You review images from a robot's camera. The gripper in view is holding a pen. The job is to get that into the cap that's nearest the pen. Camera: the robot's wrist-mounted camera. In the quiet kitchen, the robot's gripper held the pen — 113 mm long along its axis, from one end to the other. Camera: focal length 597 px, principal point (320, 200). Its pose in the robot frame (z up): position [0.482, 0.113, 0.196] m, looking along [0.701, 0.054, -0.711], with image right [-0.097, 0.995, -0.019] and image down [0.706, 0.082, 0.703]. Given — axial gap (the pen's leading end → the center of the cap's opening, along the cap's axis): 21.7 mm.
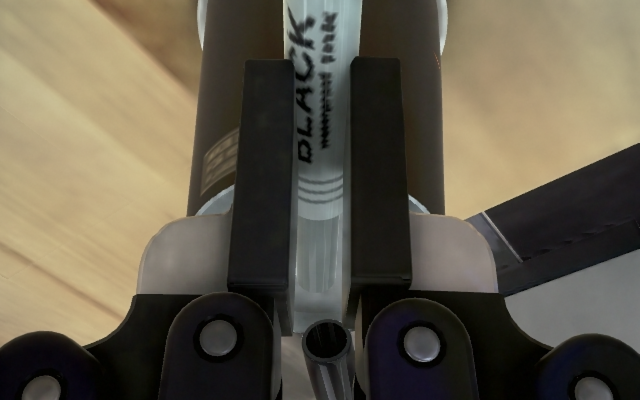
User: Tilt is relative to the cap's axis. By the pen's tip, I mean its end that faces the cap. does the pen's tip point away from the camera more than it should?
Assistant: yes

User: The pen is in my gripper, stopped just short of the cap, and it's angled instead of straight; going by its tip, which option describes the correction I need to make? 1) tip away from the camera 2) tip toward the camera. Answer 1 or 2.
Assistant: 2

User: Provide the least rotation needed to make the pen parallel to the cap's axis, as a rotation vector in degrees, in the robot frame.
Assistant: [1, -3, 8]

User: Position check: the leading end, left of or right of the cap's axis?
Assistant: Right

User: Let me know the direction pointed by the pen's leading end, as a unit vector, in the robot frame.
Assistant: [1.00, 0.08, -0.05]

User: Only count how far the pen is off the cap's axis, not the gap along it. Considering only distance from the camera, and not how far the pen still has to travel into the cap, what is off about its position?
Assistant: It is too far from the camera

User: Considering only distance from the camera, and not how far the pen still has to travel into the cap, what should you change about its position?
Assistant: Move it closer to the camera
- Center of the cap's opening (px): (326, 339)
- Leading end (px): (315, 276)
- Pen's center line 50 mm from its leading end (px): (320, 101)
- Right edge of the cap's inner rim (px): (346, 335)
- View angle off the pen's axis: 35 deg
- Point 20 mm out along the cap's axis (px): (315, 291)
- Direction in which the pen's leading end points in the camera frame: [-0.02, 0.68, 0.74]
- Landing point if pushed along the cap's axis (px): (327, 329)
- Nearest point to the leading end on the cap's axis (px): (314, 286)
